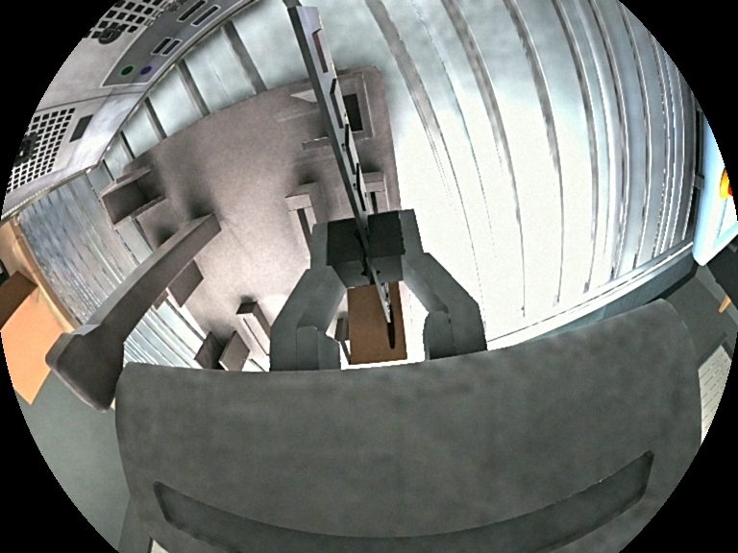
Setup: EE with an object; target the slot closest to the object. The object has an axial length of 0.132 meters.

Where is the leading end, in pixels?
[386, 296]
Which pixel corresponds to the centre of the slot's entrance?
[389, 321]
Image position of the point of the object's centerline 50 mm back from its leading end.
[371, 242]
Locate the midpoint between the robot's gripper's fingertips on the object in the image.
[366, 223]
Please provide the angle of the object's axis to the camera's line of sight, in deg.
26°
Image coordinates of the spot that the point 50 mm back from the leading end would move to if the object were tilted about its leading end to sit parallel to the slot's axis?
[374, 251]
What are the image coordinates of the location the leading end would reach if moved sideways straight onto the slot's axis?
[388, 318]
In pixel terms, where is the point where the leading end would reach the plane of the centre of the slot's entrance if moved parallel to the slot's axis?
[387, 301]
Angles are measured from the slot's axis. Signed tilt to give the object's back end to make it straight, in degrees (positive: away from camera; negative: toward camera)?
-5°
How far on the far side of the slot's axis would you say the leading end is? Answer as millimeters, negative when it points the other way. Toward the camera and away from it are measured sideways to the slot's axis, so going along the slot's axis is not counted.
12
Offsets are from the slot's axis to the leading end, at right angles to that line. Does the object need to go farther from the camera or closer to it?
Closer to the camera, by 12 mm.
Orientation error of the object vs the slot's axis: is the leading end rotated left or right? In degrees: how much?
0°
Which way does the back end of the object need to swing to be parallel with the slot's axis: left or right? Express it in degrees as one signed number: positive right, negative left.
0
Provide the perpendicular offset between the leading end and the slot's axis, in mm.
12 mm
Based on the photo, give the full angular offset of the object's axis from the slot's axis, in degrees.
5°
